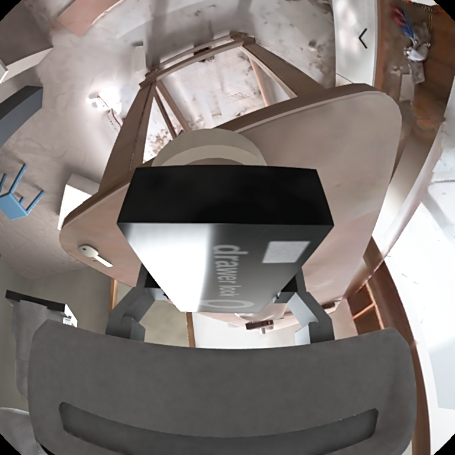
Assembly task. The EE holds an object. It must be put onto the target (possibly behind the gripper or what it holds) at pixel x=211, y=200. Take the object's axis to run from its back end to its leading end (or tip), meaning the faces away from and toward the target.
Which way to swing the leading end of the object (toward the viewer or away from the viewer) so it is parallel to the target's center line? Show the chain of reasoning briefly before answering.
If it were straight, the object would be seen about 64° from end-on
It's seen about 69° from end-on
Its back end leans 69 - 64 = 5° away from the viewer, so its leading end points toward the viewer
So: Away

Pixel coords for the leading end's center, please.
(218, 262)

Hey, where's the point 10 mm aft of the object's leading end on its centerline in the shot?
(217, 279)

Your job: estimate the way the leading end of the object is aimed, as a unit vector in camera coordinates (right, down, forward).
[0.01, -0.86, 0.52]

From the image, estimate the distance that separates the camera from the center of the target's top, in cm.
15.2 cm

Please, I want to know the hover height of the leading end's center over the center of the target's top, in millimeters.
49.8 mm

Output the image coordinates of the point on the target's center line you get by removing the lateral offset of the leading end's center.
(220, 263)

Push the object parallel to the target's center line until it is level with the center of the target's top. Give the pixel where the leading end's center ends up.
(209, 199)

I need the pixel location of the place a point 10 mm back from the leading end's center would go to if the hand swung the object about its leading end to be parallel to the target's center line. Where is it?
(220, 278)

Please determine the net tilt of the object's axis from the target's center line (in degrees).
10°
